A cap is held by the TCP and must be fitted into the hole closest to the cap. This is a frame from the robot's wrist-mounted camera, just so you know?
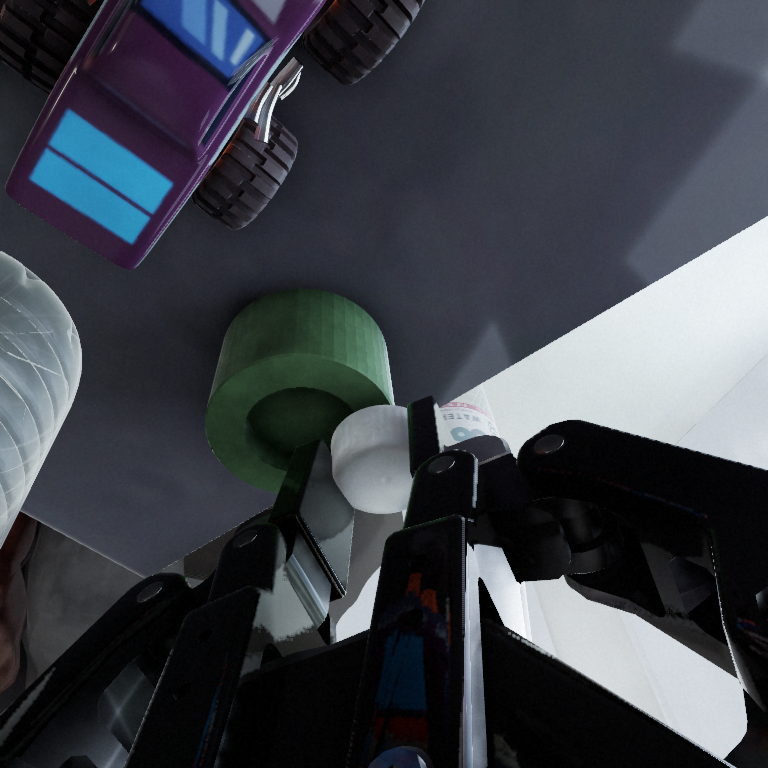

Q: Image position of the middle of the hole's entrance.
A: (302, 432)
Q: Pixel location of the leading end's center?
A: (382, 444)
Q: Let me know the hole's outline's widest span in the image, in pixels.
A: 115
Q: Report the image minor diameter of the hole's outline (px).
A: 85
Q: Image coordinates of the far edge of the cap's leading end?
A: (381, 480)
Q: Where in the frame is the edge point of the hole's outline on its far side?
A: (305, 472)
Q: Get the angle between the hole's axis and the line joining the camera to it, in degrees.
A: 42
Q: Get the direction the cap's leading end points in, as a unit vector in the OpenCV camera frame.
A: [-0.08, -0.61, 0.79]
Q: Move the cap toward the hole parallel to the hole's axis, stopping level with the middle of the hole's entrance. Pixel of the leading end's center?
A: (382, 439)
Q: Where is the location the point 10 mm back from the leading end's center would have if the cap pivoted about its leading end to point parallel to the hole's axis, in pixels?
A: (385, 472)
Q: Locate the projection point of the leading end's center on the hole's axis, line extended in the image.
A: (302, 437)
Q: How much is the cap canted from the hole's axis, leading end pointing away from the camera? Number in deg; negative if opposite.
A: 0
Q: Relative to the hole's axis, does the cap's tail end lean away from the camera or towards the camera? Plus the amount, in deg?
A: 0 degrees
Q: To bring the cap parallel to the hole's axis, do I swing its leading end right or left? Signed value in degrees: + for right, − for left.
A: 0
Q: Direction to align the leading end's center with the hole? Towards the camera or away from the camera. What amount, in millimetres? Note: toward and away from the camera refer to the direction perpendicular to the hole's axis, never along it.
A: 3.5 mm towards
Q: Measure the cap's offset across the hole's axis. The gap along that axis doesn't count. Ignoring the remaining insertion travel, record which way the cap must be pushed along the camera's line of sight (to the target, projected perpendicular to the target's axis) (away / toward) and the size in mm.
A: Toward, 3.5 mm
